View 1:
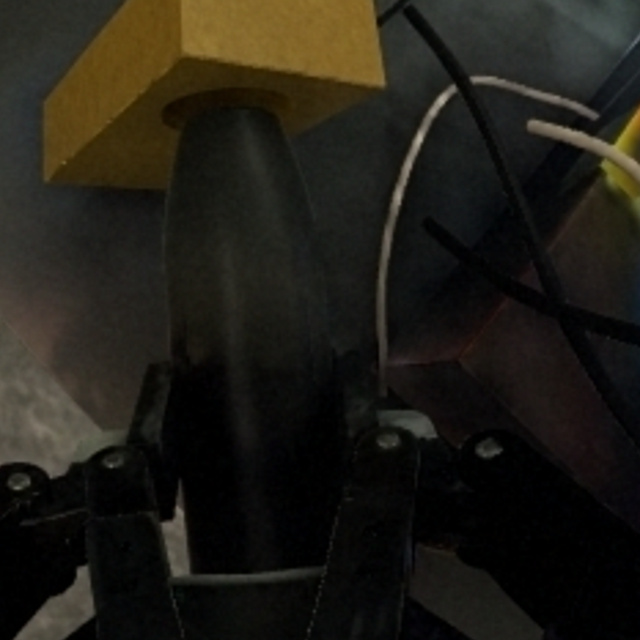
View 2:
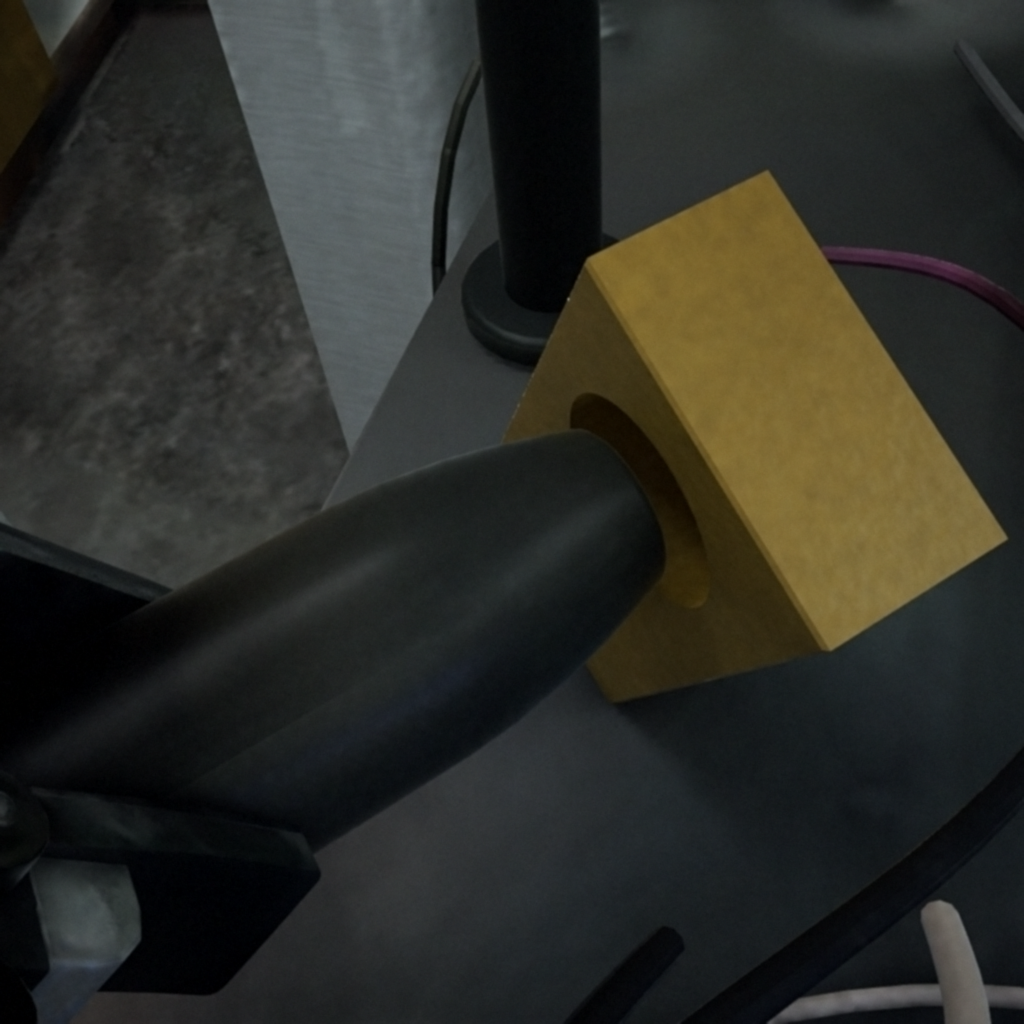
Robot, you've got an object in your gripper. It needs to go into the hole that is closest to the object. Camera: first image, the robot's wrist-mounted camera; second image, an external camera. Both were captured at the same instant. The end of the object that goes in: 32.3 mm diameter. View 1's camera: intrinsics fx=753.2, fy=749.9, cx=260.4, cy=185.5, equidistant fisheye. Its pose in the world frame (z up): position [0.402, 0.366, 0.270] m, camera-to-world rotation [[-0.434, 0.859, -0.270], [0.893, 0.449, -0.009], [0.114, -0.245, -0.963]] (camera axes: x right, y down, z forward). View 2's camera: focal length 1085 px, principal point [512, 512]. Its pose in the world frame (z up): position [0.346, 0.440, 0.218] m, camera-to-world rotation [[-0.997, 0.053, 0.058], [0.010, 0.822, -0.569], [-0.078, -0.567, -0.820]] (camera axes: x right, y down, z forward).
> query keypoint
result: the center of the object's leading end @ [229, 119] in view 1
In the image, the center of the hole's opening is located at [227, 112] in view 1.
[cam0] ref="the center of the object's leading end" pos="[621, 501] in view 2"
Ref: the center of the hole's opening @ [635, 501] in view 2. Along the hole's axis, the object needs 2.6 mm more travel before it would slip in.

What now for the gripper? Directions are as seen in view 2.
Move the object 2.3 mm farther from the camera. Then slide it straight in.
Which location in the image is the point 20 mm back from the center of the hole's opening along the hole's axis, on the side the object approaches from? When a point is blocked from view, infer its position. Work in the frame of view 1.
[233, 187]
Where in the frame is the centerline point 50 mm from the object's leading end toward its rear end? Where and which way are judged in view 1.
[247, 315]
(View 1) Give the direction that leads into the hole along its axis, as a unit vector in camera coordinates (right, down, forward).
[-0.08, -0.97, 0.24]
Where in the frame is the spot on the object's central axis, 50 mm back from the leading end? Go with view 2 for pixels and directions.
[314, 680]
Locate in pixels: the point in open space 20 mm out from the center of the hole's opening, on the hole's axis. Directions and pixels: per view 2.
[519, 566]
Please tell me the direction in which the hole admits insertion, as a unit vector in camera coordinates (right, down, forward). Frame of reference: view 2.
[0.85, -0.46, 0.24]
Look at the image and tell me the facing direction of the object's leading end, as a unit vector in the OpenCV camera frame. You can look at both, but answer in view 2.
[0.84, -0.48, 0.24]
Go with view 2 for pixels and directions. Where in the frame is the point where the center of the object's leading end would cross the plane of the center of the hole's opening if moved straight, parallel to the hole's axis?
[636, 492]
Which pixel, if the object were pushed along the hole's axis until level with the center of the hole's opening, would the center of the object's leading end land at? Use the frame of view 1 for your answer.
[229, 109]
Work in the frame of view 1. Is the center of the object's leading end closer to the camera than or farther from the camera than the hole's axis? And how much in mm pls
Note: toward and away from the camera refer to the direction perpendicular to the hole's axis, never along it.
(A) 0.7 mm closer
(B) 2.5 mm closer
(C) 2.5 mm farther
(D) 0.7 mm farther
B
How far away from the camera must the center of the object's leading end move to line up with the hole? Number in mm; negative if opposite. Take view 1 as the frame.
2.5
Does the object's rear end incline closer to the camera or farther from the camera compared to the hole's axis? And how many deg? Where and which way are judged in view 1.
Farther, 1°
